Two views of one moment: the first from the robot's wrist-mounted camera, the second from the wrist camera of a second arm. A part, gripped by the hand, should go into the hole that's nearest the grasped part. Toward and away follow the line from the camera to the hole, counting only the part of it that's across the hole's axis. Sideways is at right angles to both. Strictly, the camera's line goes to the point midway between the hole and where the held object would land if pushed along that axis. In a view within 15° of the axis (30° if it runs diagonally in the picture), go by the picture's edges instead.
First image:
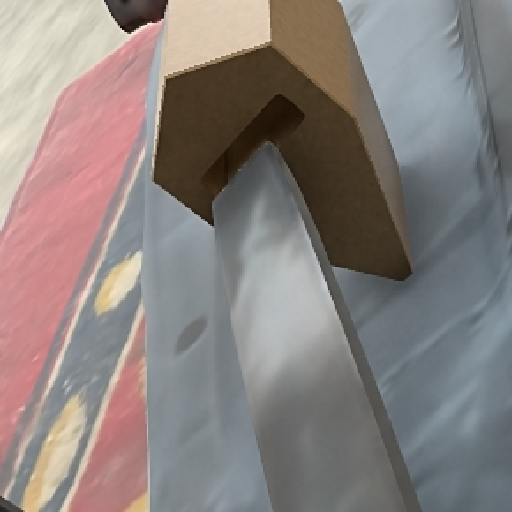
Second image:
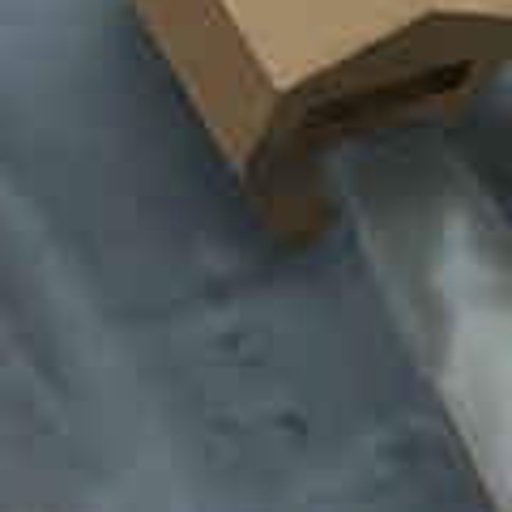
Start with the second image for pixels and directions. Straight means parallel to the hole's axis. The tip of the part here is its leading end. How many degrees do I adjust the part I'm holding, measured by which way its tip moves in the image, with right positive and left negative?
-4°
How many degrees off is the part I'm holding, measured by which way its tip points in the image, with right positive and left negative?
4°
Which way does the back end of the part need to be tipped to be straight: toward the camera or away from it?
The back end needs to be tipped toward the camera.
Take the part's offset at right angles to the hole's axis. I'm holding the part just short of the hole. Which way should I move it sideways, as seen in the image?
Right.
